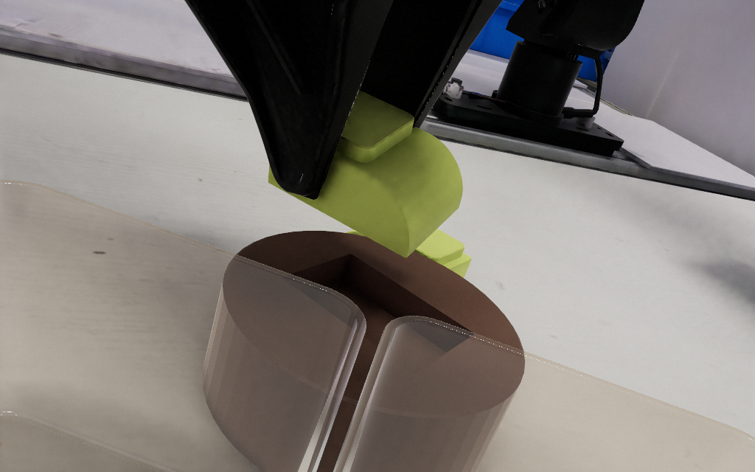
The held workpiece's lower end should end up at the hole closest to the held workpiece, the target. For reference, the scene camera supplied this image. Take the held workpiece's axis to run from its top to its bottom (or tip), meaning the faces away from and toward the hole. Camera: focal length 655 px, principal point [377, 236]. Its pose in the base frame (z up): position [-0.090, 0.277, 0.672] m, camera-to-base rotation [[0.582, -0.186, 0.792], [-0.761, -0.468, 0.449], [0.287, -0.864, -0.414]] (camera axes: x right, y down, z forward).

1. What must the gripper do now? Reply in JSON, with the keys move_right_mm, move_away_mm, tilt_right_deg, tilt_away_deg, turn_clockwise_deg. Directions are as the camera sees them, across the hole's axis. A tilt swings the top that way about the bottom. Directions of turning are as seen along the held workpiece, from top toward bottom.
{"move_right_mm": 14.1, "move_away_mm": -16.0, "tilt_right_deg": 5, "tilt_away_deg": 14, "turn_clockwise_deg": 8}
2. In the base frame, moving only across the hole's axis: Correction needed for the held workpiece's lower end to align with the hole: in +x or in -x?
-x
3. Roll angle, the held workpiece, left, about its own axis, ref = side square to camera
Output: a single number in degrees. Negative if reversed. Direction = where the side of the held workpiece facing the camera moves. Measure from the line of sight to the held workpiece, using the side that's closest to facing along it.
27
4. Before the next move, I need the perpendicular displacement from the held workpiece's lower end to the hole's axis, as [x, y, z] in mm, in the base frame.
[-6.9, -20.2, 0.0]
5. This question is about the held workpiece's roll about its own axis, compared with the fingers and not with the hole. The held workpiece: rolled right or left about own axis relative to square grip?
Right
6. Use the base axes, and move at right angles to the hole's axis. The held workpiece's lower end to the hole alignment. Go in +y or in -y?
-y
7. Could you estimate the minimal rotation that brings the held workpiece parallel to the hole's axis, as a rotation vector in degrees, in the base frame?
[-3, 14, 0]
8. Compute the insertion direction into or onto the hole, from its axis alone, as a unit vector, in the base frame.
[0.00, 0.00, -1.00]
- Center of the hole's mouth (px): [378, 305]
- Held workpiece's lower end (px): [364, 195]
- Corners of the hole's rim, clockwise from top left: [280, 277], [351, 253], [475, 333], [415, 373]
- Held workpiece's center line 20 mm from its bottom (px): [376, 137]
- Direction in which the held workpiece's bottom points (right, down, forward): [-0.17, 0.77, 0.62]
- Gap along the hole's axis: 25 mm
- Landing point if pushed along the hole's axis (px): [342, 266]
